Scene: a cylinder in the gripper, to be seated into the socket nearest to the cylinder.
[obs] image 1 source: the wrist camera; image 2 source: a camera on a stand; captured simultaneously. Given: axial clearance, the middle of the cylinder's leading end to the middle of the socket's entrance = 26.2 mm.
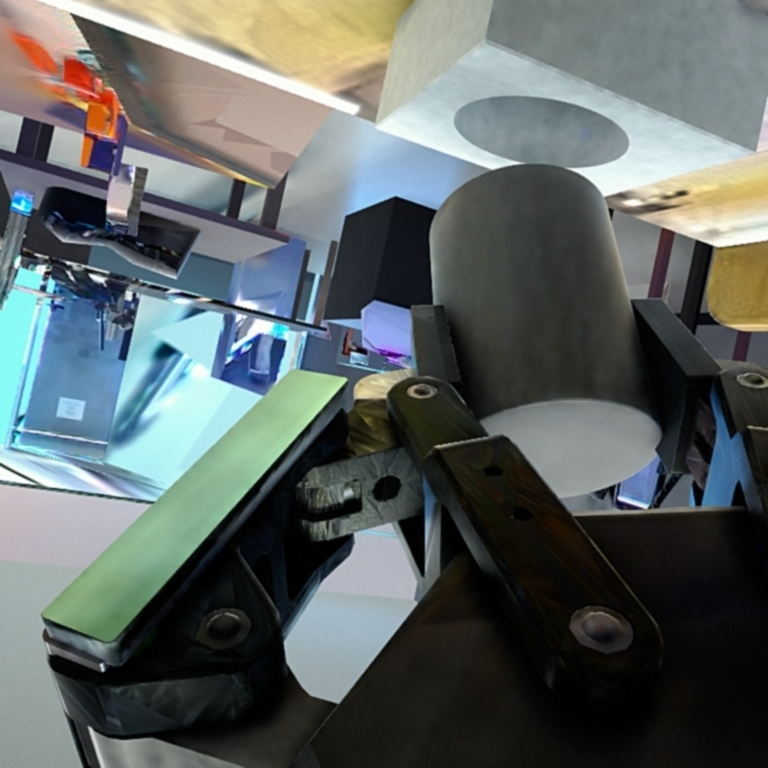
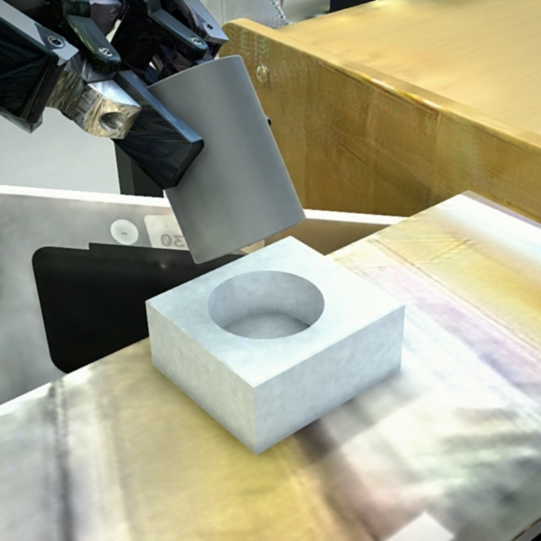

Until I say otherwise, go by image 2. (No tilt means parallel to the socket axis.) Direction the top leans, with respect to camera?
Away from the camera.

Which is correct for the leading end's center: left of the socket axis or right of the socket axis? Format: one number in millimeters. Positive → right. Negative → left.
-4.7

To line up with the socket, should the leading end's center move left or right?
Right

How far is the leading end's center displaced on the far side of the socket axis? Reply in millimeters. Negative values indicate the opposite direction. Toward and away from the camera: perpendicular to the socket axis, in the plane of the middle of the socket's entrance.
1.8

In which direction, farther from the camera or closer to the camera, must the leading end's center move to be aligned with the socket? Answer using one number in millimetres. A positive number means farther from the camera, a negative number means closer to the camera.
-1.8
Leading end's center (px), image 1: x=517, y=231
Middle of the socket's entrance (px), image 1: x=539, y=135
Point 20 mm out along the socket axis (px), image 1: x=522, y=213
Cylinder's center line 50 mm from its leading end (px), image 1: x=543, y=407
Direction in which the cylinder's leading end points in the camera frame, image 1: [-0.01, -0.84, 0.54]
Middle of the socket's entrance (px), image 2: x=265, y=303
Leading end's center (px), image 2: x=250, y=241
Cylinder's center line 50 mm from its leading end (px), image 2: x=197, y=109
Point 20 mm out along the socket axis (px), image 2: x=264, y=257
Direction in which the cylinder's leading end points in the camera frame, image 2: [0.38, 0.92, 0.10]
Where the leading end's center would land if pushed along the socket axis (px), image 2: x=253, y=300
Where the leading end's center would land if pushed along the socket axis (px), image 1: x=539, y=127

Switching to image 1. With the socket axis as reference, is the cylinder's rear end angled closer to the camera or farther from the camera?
Closer
